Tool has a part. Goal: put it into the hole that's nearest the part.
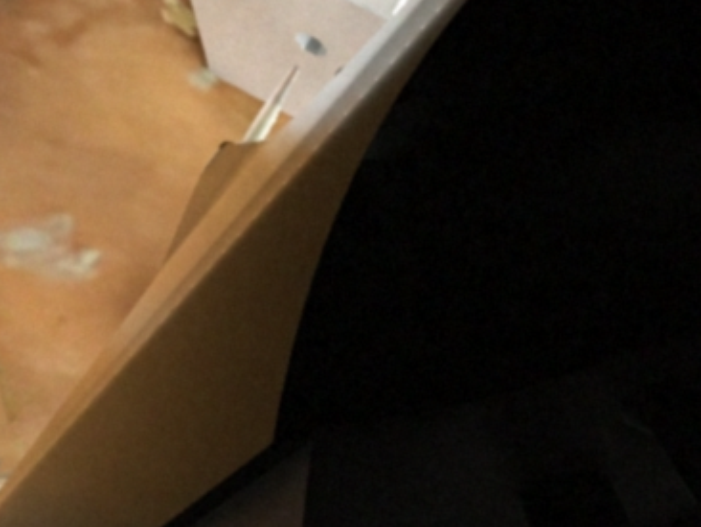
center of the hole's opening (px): [311, 44]
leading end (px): [297, 65]
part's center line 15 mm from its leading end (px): [268, 114]
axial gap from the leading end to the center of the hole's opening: 7 mm
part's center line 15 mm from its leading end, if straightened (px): [267, 114]
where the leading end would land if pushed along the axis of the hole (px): [311, 42]
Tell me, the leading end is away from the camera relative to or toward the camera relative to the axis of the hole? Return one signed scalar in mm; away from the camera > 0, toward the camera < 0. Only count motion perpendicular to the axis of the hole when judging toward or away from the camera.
-2
